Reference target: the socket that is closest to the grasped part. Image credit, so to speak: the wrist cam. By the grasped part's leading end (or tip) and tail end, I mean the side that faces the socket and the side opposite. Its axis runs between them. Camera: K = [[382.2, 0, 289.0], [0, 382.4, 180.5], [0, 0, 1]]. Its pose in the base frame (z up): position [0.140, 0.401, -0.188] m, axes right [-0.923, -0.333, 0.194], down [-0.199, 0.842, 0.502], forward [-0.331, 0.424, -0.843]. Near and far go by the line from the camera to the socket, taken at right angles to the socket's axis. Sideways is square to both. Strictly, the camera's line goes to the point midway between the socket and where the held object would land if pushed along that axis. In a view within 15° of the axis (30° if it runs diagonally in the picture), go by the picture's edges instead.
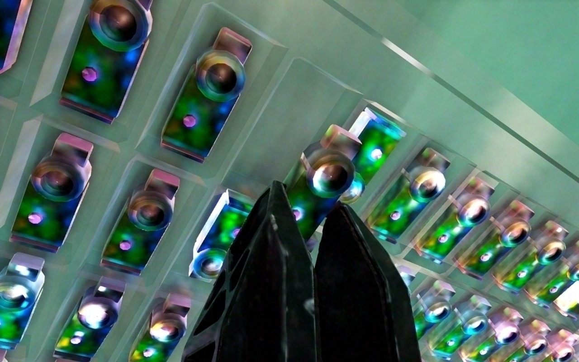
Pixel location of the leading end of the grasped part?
[308, 181]
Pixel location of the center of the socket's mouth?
[290, 140]
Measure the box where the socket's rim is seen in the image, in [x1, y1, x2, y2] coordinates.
[219, 53, 364, 211]
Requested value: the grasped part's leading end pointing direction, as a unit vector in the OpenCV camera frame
[-0.20, -0.50, 0.84]
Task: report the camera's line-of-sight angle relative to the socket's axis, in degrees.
27
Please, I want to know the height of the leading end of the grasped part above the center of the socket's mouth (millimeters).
10.0
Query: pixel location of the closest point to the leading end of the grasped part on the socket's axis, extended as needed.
[298, 157]
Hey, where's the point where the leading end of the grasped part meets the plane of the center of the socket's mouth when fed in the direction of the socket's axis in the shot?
[300, 163]
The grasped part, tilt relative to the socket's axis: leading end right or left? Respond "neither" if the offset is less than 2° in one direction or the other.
neither
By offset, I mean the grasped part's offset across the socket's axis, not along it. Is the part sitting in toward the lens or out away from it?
out
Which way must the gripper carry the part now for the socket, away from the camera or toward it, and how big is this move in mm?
Toward the camera, 7.7 mm.
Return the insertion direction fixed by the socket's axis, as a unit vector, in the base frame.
[0.00, 0.00, -1.00]
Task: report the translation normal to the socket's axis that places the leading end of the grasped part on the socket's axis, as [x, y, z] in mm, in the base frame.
[5.1, -5.8, 0.0]
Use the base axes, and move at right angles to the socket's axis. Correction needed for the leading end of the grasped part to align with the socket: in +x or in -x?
+x
